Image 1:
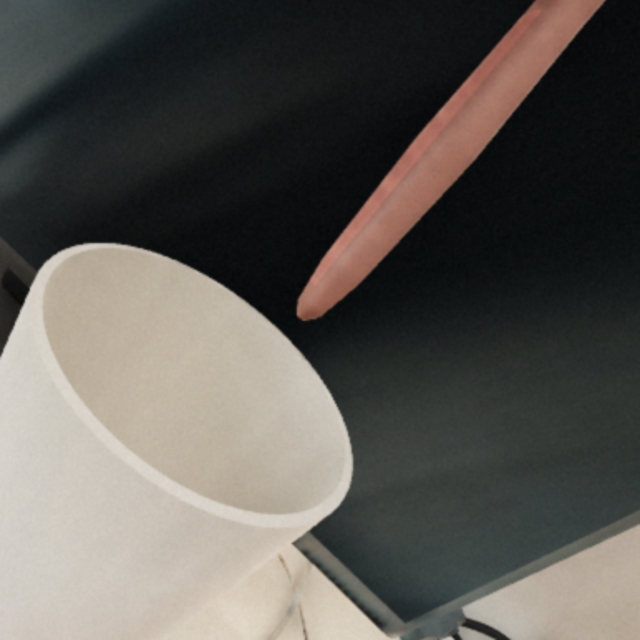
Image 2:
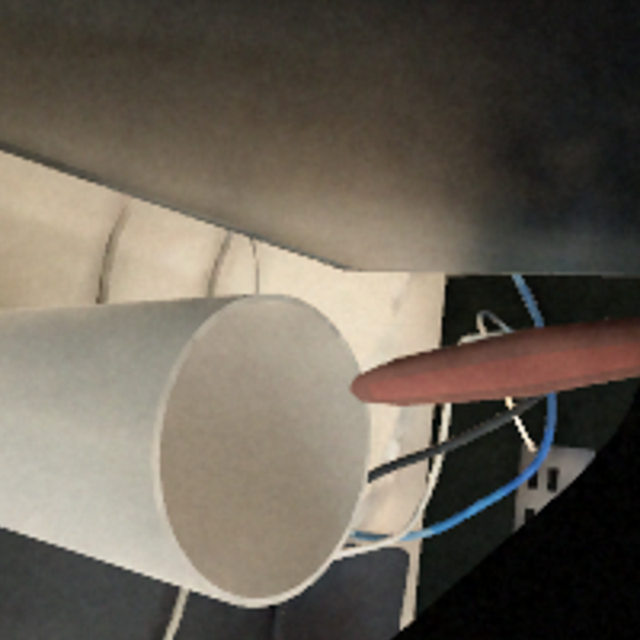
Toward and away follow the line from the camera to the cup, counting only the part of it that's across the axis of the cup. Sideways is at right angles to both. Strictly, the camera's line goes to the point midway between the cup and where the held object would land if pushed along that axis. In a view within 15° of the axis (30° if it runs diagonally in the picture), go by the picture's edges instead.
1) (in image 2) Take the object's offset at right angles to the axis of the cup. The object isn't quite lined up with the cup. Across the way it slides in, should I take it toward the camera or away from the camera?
toward
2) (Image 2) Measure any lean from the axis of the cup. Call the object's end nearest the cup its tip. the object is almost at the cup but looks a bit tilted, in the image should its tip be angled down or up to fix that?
its tip should be angled up.
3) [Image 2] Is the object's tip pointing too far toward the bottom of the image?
Yes
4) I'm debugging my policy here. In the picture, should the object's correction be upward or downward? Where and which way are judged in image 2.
Downward
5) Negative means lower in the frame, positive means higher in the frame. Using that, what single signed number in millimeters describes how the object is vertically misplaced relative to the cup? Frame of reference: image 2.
+16.3 mm
